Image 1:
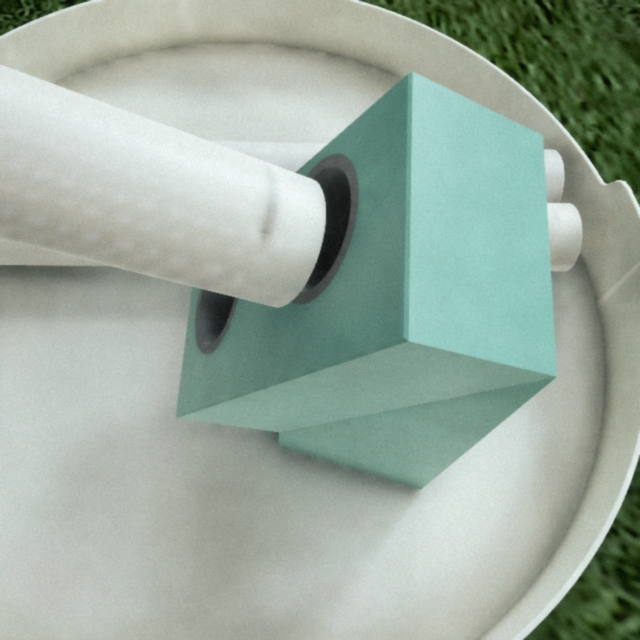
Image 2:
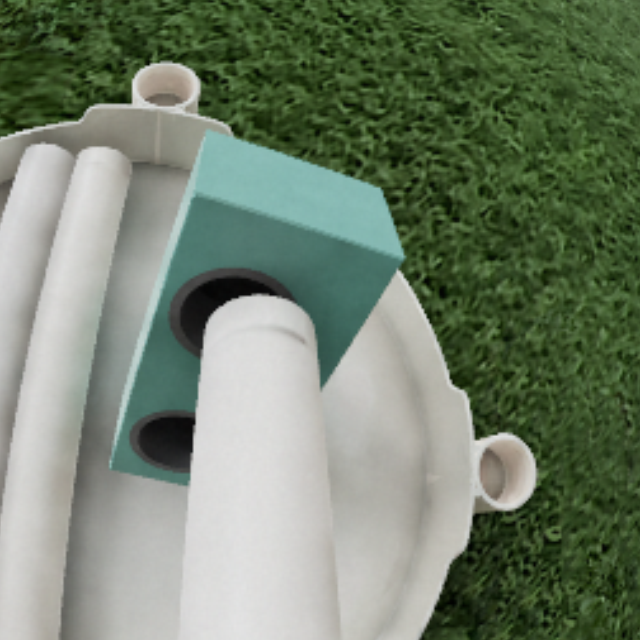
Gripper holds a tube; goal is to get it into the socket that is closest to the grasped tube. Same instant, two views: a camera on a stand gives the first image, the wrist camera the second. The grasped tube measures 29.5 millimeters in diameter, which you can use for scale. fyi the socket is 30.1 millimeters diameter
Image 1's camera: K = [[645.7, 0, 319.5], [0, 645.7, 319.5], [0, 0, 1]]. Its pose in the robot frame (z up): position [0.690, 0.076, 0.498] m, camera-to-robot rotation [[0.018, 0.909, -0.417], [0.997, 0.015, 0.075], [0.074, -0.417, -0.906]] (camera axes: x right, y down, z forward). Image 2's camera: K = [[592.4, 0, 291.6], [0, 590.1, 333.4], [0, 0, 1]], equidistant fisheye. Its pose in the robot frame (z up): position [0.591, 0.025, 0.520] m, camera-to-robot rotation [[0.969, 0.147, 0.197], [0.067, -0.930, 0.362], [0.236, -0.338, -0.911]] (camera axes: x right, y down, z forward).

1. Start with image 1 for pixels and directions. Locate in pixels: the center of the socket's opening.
(315, 229)
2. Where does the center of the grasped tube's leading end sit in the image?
(292, 243)
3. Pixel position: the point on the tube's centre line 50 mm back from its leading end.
(58, 171)
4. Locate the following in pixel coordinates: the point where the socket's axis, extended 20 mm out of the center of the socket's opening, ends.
(237, 204)
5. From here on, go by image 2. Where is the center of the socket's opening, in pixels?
(233, 320)
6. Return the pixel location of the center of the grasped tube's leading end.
(260, 337)
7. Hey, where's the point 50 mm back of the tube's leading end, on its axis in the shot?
(259, 498)
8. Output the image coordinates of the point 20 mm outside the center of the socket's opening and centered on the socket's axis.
(231, 372)
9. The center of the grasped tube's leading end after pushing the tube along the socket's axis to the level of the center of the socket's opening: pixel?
(259, 319)
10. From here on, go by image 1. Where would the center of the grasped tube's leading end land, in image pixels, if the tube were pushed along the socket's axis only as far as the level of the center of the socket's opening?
(319, 251)
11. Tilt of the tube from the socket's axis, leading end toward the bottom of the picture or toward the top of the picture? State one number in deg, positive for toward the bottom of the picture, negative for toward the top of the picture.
+0.4
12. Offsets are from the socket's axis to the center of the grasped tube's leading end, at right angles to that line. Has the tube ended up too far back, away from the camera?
No
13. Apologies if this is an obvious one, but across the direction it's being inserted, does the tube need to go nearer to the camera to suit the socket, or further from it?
further
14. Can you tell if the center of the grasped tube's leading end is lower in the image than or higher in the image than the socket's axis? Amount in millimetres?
Lower, 4.7 mm
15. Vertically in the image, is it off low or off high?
Low
